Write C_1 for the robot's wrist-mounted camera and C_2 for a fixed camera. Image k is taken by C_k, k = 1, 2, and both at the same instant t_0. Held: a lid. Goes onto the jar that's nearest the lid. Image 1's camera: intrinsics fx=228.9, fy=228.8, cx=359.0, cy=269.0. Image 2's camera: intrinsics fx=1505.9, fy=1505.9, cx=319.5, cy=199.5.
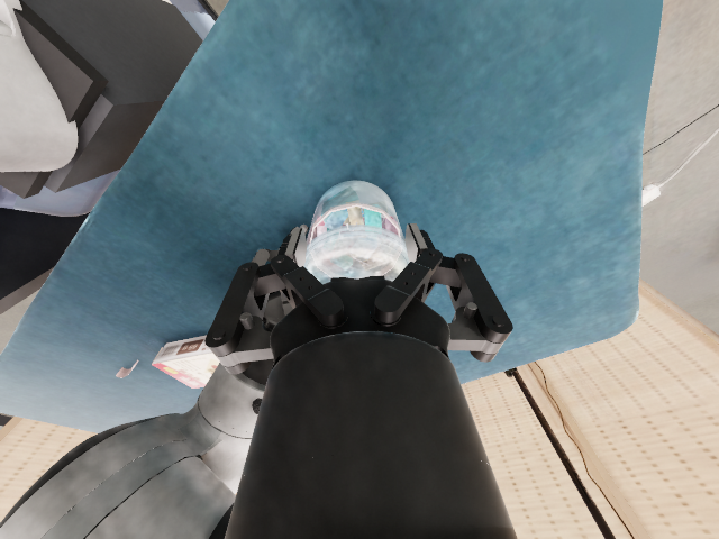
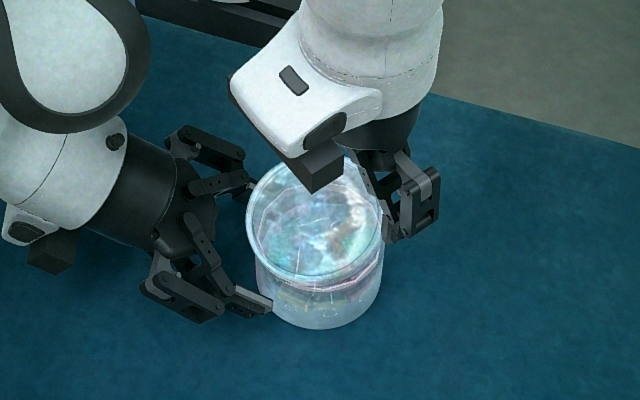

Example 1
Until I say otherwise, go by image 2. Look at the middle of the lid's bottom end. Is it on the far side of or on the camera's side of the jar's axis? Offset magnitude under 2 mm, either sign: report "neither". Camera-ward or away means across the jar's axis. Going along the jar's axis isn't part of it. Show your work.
Image 2: leading end at [317, 221], jar at [319, 234]
Image 1: leading end at [357, 267], jar at [355, 249]
Let g be the gap along the axis, d the offset away from image 2's camera, and s the offset to the right in image 2
s ≈ -2.3 mm
In image 2 it looks 9.1 mm out along the axis: 0.49 g + 0.87 d = 9.1
In image 1 it looks 16.2 mm out along the axis: 0.56 g - 0.5 d - 0.66 s = 16.2
Solving: g = 23.7 mm, d = -2.9 mm
So: camera's side
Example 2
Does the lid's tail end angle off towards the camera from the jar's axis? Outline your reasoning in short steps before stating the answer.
Leading end at [317, 221]
10 mm back along its center line: [315, 216]
If it were straight, that would be at [317, 214]
The difference has a component of 1.7 px towards the camera
At about 1.2 px/mm, that's 1.7 / 1.2 = 1.4 mm
Its tail end leans asin(1.4 / 10) = 8° that way, so its leading end points away from the camera
So: yes
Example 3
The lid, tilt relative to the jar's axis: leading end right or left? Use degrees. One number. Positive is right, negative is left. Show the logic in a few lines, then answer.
Leading end at [317, 221]
10 mm back along its center line: [315, 216]
If it were straight, that would be at [317, 214]
The difference has a component of 2.0 px left
At about 1.39 px/mm, that's 2.0 / 1.39 = 1.4 mm
Its tail end leans asin(1.4 / 10) = 8° that way, so its leading end points right
So: 8
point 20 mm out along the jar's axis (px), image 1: [355, 261]
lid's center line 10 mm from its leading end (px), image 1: [357, 275]
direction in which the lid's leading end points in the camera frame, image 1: [-0.05, -0.77, 0.63]
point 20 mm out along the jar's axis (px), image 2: [320, 220]
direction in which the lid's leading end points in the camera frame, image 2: [0.13, 0.39, 0.91]
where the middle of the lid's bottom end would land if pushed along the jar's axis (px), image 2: [316, 237]
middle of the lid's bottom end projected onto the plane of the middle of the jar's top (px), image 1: [356, 252]
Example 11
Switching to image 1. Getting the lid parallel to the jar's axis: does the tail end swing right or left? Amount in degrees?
left, 1°
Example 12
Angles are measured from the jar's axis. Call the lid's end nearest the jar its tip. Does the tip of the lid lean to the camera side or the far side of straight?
It leans to the camera side, by 12°.
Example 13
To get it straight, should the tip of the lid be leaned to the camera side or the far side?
Lean it 12° to the far side.
